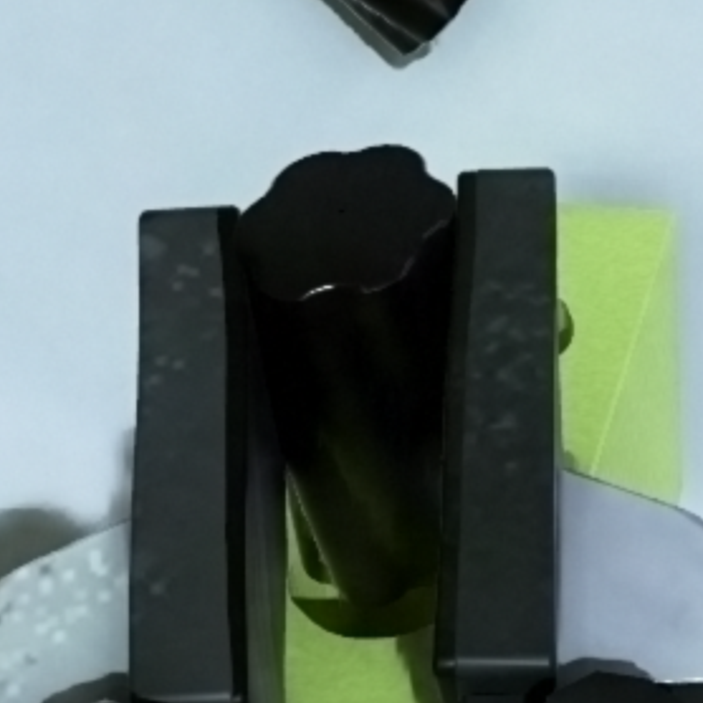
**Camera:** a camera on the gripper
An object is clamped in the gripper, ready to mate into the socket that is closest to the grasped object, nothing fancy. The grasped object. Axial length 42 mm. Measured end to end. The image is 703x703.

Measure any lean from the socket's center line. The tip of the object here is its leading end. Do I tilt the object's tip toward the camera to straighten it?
Yes.
